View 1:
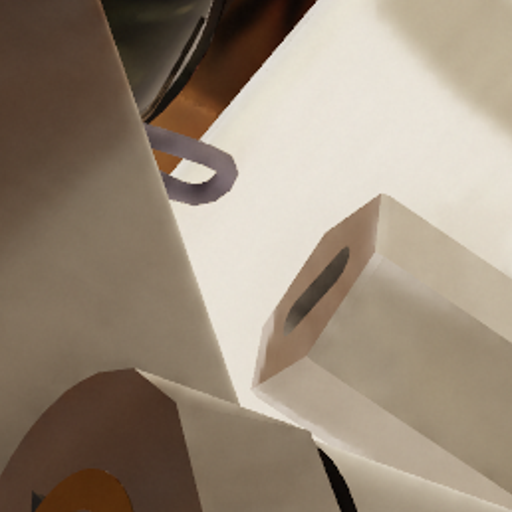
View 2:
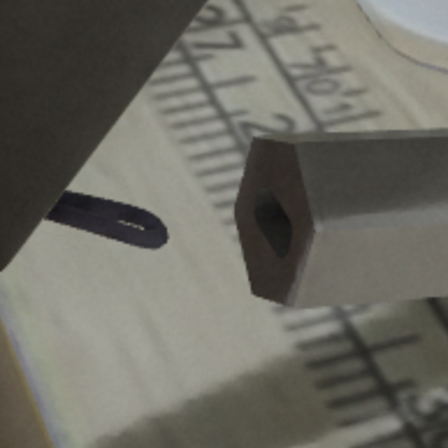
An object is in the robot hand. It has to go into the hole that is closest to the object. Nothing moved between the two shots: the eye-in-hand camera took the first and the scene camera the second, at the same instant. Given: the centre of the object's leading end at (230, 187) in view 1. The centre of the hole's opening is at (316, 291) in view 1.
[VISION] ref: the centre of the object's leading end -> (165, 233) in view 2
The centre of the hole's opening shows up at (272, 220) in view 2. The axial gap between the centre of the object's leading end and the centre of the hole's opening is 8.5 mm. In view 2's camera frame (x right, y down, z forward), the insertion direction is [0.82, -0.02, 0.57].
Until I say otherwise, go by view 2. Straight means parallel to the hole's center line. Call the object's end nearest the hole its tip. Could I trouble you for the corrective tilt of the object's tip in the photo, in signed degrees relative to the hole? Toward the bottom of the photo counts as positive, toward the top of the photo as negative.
-15°

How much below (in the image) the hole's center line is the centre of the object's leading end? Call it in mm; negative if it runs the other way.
0

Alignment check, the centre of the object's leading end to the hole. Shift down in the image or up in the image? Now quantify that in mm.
0 mm

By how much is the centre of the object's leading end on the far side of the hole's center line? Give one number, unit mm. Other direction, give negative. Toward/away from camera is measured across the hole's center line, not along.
+3

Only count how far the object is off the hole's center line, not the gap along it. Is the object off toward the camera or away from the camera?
away from the camera

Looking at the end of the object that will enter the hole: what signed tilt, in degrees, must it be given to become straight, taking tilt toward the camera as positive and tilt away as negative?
14°

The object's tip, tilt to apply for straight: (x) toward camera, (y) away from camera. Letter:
x
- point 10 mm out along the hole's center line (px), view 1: (192, 208)
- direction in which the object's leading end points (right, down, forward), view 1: [0.85, 0.35, 0.40]
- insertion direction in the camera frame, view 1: [0.82, 0.56, 0.11]
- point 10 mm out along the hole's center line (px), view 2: (160, 227)
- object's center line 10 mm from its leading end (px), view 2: (64, 206)
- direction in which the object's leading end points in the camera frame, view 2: [0.65, 0.26, 0.71]
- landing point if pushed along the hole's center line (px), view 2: (259, 227)
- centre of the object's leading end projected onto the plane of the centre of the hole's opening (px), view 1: (334, 257)
